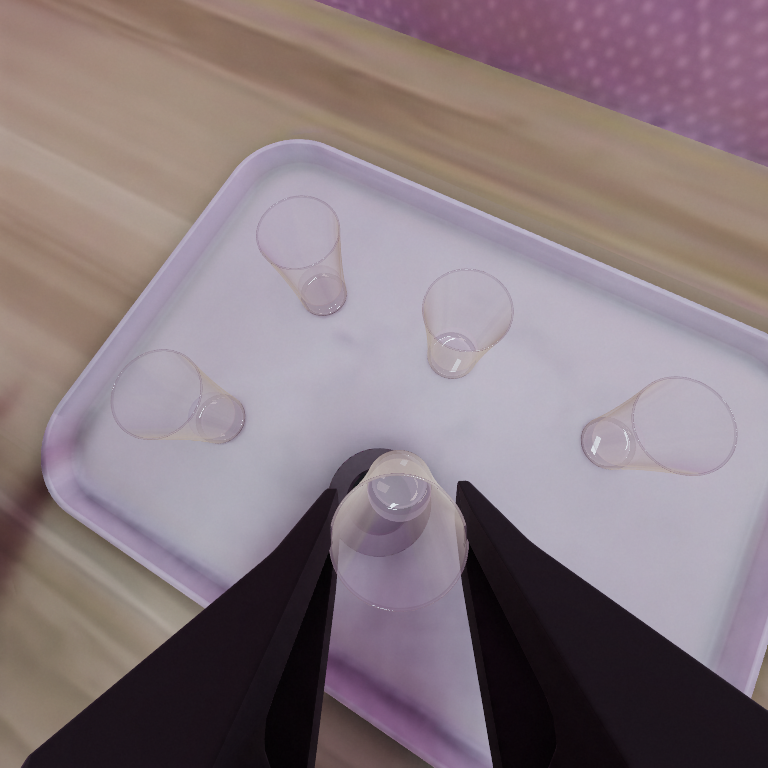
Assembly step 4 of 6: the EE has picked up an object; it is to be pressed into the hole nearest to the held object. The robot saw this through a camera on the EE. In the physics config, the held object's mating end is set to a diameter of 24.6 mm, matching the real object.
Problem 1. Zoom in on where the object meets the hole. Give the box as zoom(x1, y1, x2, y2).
zoom(300, 370, 500, 570)
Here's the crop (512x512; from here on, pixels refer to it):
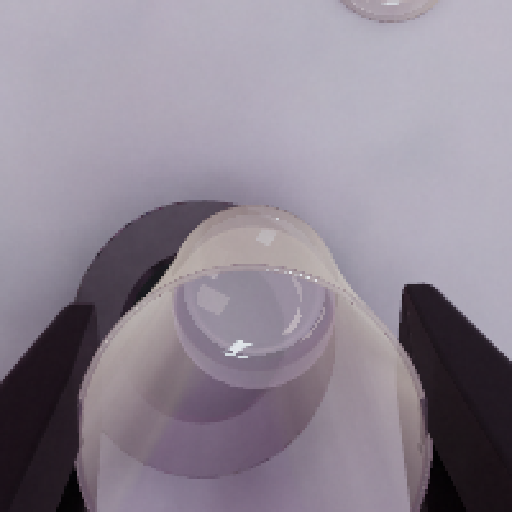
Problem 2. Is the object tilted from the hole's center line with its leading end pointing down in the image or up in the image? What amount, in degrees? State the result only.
up, 16°
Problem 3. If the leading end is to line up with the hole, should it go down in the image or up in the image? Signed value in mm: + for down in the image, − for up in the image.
7
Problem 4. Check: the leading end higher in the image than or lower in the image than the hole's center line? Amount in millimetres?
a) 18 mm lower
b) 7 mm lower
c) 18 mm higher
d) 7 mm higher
d
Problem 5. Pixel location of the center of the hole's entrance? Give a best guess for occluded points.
(201, 334)
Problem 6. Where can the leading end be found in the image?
(254, 284)
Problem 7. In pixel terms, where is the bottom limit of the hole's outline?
(201, 423)
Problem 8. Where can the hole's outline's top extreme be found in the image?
(201, 249)
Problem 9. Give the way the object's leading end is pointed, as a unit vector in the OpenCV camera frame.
[0.05, -0.03, 1.00]
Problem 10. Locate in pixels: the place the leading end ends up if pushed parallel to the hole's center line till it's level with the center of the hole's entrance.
(255, 286)
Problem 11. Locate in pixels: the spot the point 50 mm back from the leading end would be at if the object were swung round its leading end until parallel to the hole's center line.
(247, 272)
